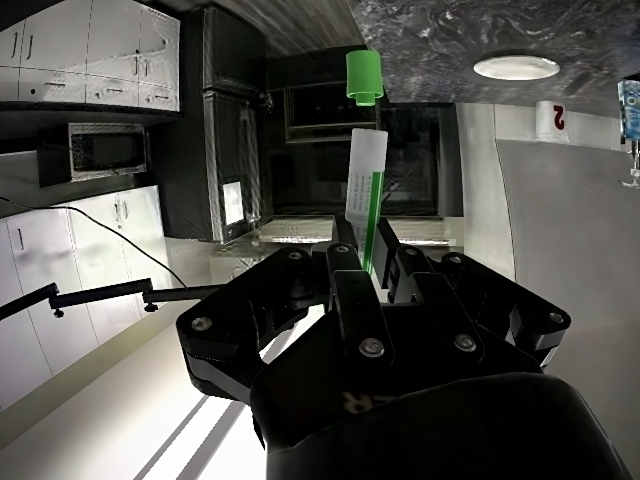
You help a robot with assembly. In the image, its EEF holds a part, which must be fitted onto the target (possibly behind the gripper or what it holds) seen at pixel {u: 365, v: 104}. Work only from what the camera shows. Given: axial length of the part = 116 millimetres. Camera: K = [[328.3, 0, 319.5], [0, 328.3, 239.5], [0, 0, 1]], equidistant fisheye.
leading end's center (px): [370, 129]
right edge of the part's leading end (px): [387, 131]
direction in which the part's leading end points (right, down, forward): [0.06, -0.93, -0.36]
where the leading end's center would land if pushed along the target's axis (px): [368, 101]
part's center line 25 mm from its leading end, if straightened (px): [371, 181]
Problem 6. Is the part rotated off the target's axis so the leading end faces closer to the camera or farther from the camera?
closer
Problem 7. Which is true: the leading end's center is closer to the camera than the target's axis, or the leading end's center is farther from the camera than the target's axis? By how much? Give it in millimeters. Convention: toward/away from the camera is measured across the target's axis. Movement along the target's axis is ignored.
Hard to tell from this view: probably between 19.0 mm closer and 6.0 mm closer. I'd look again from closer, or from another side.
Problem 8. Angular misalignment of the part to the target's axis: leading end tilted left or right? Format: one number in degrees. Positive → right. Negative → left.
+7
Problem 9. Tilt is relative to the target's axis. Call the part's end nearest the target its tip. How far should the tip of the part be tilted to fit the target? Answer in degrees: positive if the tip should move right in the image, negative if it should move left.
-7°
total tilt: 9 degrees
